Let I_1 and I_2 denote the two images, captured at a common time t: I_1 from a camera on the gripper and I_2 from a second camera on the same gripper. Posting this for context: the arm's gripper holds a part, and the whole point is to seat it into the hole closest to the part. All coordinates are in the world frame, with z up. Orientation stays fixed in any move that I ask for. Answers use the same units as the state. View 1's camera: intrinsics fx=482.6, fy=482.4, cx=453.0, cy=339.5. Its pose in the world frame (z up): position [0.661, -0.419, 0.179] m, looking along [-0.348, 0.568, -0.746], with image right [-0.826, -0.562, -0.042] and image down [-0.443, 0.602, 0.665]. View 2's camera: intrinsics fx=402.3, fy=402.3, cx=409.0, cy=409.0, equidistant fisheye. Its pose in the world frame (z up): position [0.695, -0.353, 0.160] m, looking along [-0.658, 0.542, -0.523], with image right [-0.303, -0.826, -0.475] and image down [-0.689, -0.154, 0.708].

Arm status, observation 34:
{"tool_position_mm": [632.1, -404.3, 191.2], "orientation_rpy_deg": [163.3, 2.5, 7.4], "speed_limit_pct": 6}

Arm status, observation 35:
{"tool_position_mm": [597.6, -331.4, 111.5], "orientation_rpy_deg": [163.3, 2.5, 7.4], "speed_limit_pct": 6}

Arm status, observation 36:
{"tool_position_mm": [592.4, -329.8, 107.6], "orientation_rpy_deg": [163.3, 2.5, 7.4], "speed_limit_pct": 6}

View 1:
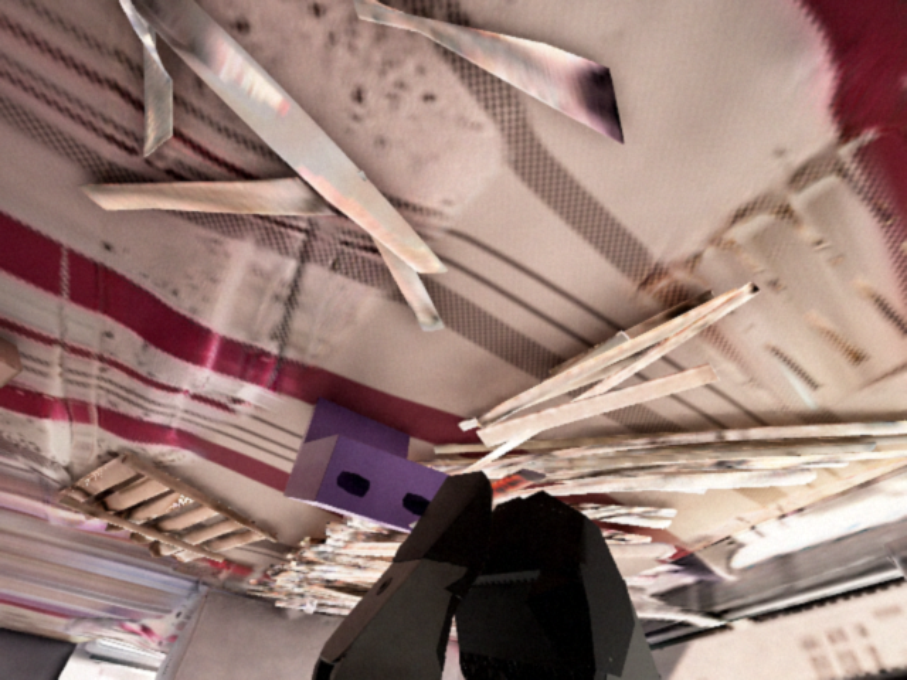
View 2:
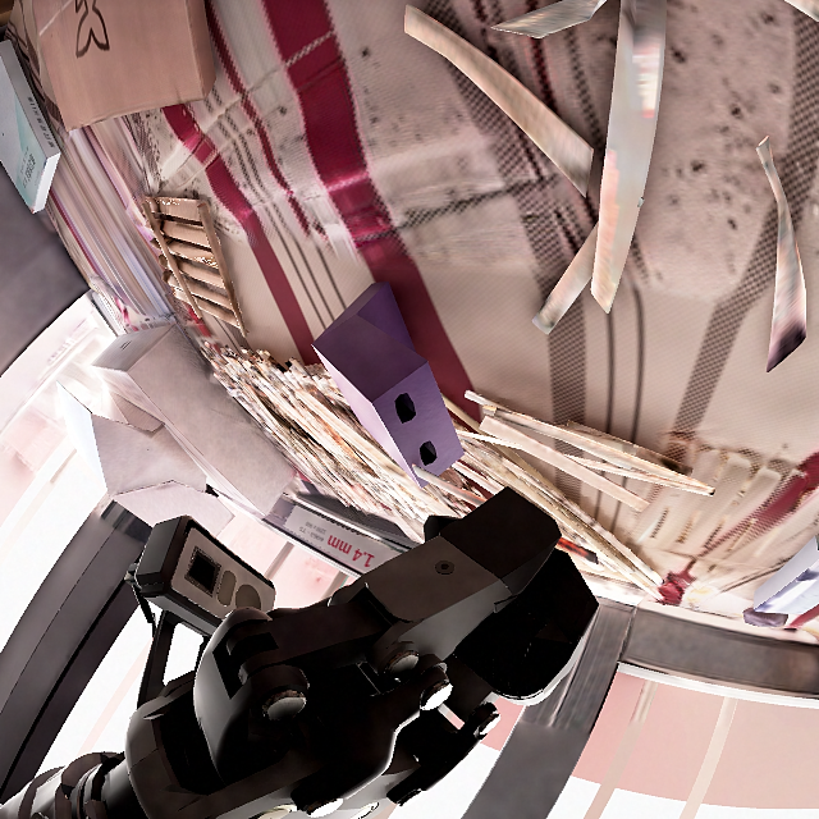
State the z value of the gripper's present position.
107.6 mm
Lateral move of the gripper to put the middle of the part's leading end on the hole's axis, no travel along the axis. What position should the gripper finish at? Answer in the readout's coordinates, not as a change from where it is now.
[594.9, -332.9, 101.4]
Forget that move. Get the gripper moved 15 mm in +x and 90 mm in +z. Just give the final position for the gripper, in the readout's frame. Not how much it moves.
[607.4, -329.8, 197.6]
